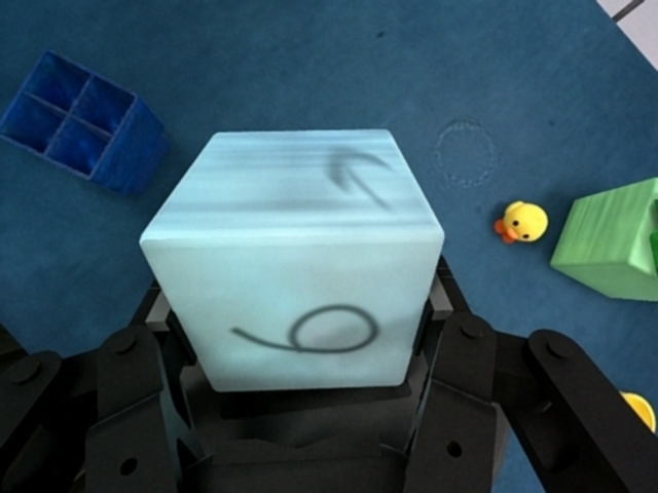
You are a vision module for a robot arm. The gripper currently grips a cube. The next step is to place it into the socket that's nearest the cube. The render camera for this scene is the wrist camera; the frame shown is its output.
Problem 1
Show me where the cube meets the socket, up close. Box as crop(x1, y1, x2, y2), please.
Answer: crop(70, 83, 480, 493)
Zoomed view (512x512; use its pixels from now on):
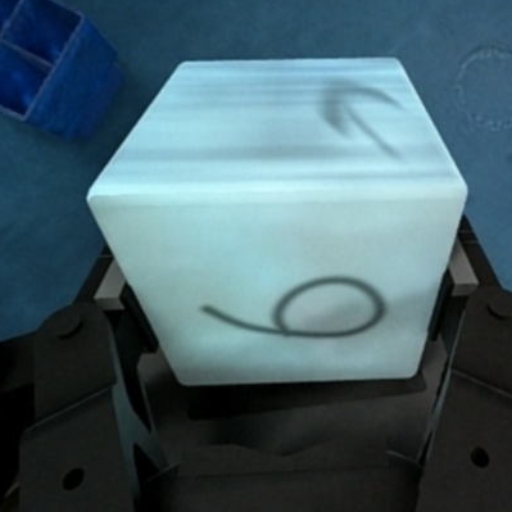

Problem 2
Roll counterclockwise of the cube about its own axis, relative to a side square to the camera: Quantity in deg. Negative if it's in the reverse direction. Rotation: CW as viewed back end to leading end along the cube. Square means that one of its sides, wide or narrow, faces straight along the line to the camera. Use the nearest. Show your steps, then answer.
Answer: Across its leading end, its midline runs from [204, 290] to [392, 285]
Square to the camera, that would run from [203, 293] to [392, 282]
So it's rolled about 2° clockwise
Final answer: -2

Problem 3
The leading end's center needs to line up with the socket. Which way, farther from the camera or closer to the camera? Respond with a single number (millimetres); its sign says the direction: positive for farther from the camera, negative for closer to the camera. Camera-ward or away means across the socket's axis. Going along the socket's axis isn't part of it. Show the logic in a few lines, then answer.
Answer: Leading end at [299, 288], socket at [301, 315]
Gap along the axis ≈ 13.2 mm
Pushed straight in, it lands at [300, 314]
Its miss has a component of 0.9 px farther from the camera
Scale that way ≈ 1.92 px/mm
Offset = 0.9 / 1.92 = 0.5 mm
Final answer: -0.5

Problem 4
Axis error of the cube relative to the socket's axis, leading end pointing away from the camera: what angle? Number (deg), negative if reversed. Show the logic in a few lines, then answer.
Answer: If it were straight, the cube would be seen about 49° from end-on
It's seen about 39° from end-on
Its back end leans 49 - 39 = 10° closer to the camera, so its leading end points farther from the camera
Final answer: 10

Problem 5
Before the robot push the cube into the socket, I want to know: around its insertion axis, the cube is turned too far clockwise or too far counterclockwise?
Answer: Too far clockwise

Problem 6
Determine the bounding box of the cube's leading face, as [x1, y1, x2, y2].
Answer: [179, 222, 415, 388]

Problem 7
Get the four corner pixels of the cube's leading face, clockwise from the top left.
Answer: [220, 225], [378, 222], [415, 379], [179, 388]

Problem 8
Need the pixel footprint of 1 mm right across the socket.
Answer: 2.6

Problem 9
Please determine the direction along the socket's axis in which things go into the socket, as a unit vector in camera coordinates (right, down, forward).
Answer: [0.00, 0.88, 0.47]

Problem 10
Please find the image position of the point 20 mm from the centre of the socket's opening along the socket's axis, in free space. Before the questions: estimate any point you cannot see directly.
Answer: [300, 274]

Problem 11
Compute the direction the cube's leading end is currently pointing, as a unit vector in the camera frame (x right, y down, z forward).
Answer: [-0.01, 0.78, 0.63]
